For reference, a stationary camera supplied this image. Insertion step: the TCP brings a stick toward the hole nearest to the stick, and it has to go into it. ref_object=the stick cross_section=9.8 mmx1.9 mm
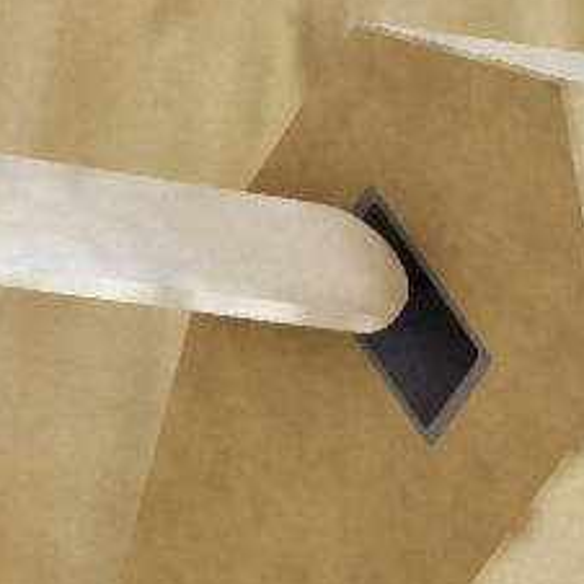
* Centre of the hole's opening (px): (400, 314)
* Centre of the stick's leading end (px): (397, 276)
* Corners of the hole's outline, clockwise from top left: (374, 199), (481, 354), (426, 431), (322, 276)
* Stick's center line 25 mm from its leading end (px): (80, 230)
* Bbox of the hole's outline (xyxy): [322, 199, 481, 431]
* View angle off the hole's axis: 47 degrees
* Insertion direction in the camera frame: [0.72, 0.06, 0.69]
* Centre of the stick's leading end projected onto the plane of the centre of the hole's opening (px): (431, 279)
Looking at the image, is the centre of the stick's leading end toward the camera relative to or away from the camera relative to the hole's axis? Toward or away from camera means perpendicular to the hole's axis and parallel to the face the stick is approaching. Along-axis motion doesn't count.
Toward
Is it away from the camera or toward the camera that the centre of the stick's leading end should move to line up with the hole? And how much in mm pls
Away, 2.7 mm
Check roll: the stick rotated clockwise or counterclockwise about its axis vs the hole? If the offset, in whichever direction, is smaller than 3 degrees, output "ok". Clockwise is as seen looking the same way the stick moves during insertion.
Clockwise
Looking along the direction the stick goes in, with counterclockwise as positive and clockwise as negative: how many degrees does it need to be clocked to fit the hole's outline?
6°
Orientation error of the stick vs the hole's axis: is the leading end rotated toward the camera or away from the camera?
Toward
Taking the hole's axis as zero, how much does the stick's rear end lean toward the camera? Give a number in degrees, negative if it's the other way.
-5
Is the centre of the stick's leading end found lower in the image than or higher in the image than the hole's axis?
Higher
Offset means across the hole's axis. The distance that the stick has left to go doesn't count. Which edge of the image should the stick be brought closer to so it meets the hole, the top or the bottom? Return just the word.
bottom
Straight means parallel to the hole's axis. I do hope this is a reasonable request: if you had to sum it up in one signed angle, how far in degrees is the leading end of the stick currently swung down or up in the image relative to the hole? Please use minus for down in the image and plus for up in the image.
-3°
